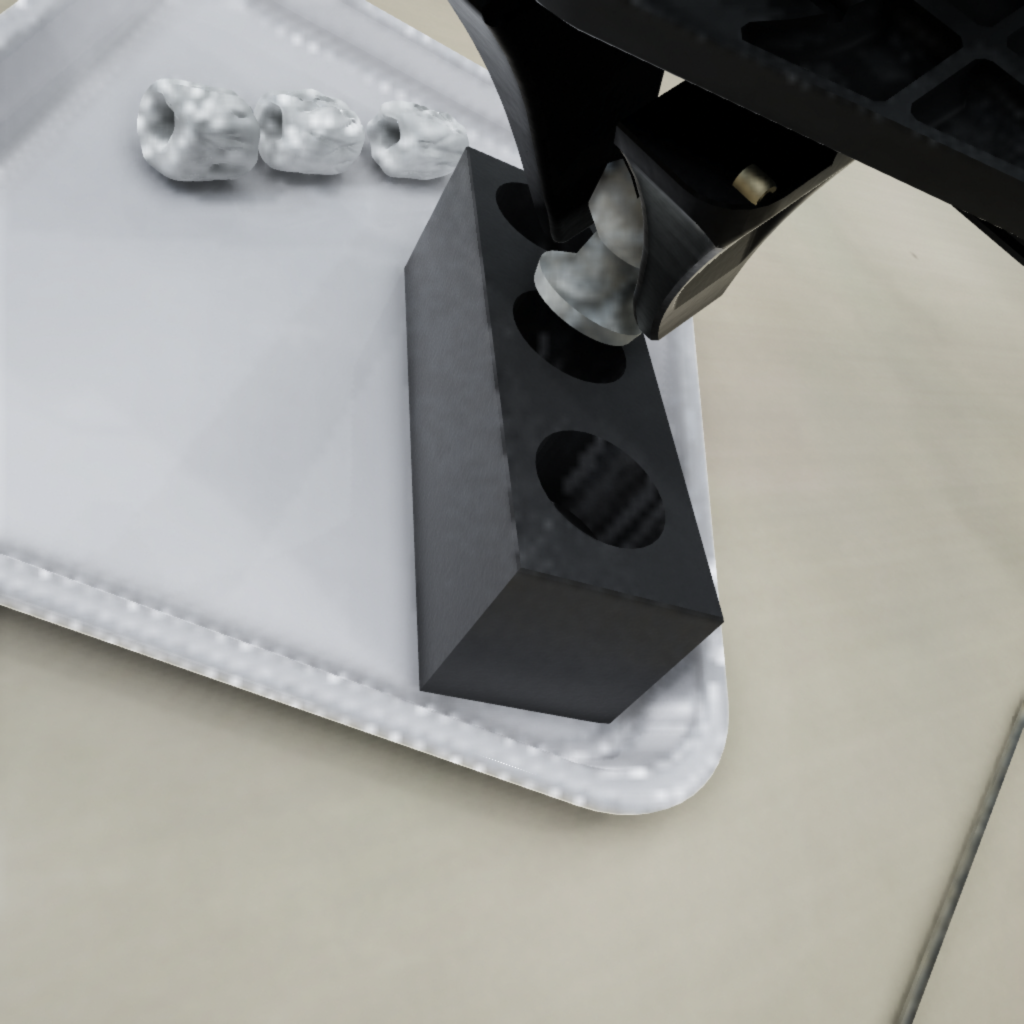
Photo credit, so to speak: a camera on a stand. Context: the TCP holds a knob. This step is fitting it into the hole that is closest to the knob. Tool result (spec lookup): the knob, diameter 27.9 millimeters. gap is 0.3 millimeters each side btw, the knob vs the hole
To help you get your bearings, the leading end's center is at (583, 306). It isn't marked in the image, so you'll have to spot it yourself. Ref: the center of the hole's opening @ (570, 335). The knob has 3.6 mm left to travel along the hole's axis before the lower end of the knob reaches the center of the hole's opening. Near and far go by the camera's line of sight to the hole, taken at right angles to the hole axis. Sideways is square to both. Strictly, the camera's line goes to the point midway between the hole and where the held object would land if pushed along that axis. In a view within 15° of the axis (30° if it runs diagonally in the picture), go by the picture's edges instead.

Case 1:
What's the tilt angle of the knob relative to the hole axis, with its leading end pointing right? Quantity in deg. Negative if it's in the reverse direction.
-1
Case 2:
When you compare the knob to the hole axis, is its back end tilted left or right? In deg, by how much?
Right, 1°
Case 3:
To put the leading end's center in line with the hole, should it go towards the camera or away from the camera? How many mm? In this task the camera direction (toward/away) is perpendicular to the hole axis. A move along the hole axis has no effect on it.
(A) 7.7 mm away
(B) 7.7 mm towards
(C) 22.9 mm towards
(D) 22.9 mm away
B
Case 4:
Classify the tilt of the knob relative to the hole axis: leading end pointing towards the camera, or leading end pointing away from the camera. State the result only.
Towards
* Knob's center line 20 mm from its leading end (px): (635, 233)
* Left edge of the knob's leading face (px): (534, 270)
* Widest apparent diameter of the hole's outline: 130 px
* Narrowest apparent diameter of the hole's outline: 66 px
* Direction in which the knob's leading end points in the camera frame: [-0.51, 0.65, 0.56]
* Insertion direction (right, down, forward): [-0.46, 0.61, 0.64]
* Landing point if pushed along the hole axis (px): (575, 317)
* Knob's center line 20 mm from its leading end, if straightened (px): (632, 234)
